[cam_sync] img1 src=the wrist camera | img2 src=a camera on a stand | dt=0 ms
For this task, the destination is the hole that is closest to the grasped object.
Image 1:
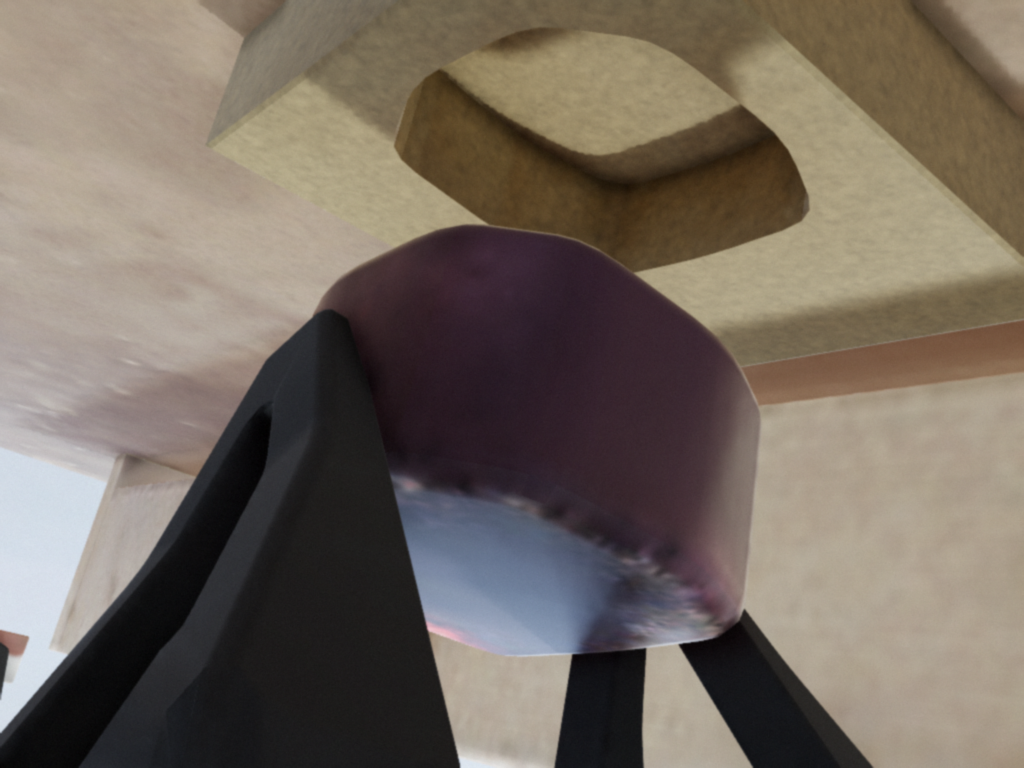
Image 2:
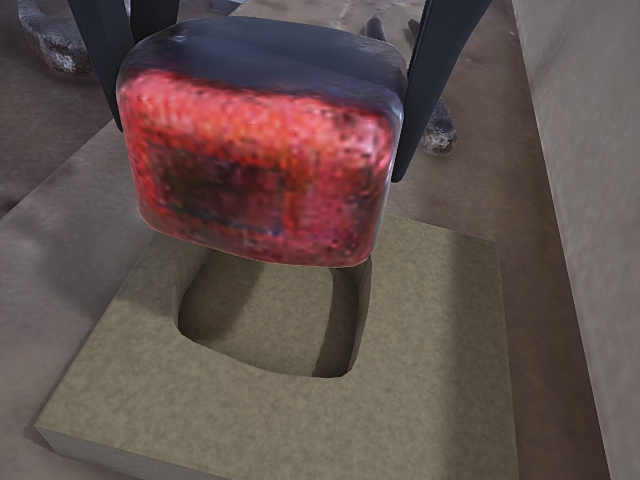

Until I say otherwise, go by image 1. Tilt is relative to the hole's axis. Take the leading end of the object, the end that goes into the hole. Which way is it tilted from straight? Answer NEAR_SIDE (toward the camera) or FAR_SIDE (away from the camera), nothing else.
FAR_SIDE

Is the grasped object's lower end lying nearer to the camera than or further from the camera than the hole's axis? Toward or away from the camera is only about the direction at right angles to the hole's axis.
nearer

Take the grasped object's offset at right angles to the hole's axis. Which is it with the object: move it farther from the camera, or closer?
Move it farther from the camera, 4.5 mm.

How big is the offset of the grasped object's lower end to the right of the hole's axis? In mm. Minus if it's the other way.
-3.5

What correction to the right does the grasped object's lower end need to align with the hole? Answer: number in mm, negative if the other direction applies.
3.5

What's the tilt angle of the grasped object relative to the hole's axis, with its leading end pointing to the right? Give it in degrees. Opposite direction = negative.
0
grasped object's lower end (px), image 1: x=528, y=367
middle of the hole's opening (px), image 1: x=592, y=176
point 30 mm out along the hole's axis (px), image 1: x=557, y=337
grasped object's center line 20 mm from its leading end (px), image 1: x=501, y=485
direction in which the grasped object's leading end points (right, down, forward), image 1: [0.20, -0.85, 0.48]
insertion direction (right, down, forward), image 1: [0.21, -0.92, 0.32]
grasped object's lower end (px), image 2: x=273, y=191
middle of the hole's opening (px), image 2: x=278, y=281
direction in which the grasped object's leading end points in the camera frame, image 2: [-0.08, 0.77, 0.63]
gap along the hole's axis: 37.7 mm
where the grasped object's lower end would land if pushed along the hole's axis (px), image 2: x=264, y=274
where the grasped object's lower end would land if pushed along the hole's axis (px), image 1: x=575, y=158

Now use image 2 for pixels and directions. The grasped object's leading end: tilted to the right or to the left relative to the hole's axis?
right

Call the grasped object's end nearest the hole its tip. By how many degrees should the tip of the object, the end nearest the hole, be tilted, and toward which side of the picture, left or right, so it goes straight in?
4° to the left
